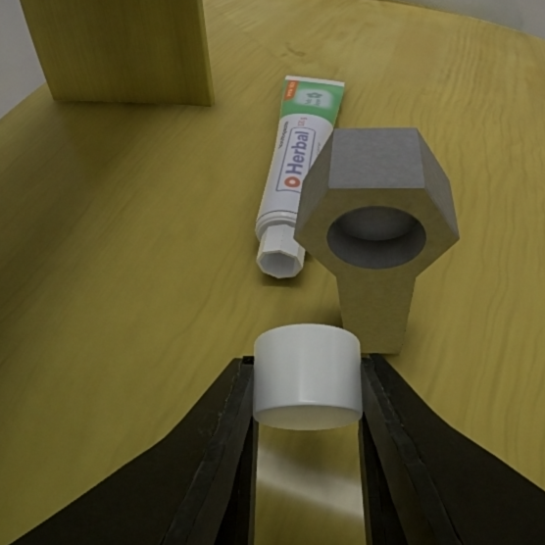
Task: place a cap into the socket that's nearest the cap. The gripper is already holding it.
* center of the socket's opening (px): [376, 240]
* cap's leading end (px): [307, 346]
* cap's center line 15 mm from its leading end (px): [307, 405]
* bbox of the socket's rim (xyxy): [326, 205, 426, 269]
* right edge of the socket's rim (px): [425, 243]
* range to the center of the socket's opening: 11.2 cm
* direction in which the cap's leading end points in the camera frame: [0.00, -0.76, 0.65]
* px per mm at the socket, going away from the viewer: 2.4
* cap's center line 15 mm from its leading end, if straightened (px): [299, 405]
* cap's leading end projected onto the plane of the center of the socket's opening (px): [318, 250]
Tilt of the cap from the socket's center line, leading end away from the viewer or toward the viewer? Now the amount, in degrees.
0 degrees
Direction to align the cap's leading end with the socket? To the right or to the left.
right
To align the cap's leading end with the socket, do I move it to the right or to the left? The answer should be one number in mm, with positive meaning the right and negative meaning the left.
15.7
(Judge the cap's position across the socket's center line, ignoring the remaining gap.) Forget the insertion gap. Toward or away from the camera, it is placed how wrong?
Too far away from the camera
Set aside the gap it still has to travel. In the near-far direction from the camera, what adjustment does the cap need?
Move it nearer the camera.
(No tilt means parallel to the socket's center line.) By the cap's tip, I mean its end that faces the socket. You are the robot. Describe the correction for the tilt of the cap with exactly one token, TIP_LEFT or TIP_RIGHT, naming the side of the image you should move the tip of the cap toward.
TIP_RIGHT
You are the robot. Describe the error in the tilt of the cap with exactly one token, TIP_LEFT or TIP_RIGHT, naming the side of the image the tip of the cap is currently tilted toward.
TIP_LEFT
